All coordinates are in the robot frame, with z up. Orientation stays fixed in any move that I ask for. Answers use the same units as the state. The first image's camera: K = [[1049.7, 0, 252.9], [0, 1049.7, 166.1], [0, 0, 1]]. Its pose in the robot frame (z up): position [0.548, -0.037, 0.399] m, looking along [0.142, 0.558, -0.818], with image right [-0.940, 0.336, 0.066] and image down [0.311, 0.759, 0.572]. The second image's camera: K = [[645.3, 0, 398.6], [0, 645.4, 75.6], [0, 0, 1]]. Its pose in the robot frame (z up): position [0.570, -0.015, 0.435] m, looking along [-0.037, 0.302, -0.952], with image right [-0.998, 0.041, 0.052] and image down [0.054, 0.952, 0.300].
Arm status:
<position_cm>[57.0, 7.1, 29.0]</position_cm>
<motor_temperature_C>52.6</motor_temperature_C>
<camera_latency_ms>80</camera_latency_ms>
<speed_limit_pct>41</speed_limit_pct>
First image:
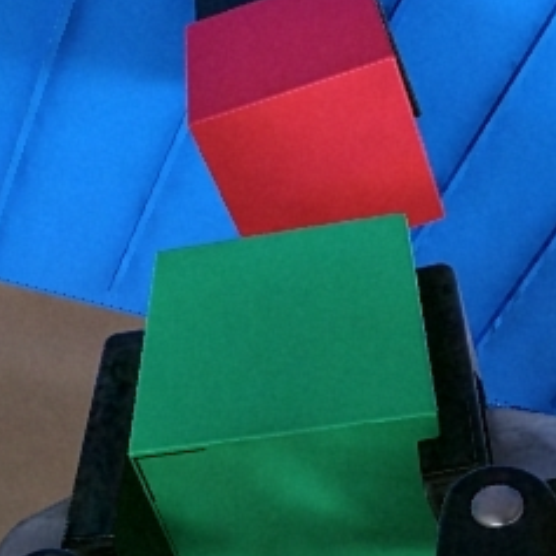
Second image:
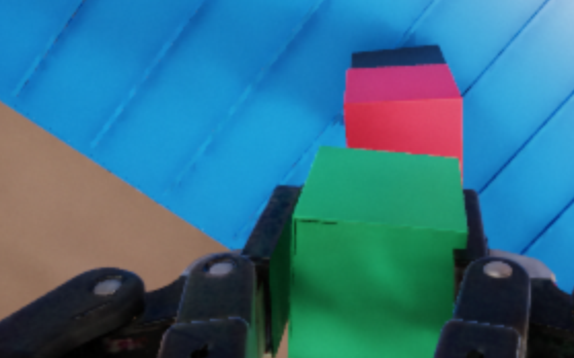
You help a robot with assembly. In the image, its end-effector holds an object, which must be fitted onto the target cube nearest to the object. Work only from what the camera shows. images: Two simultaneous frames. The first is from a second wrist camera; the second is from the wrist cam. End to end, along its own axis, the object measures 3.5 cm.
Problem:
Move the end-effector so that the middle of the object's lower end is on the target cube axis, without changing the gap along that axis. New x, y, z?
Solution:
[56.2, 6.9, 29.0]
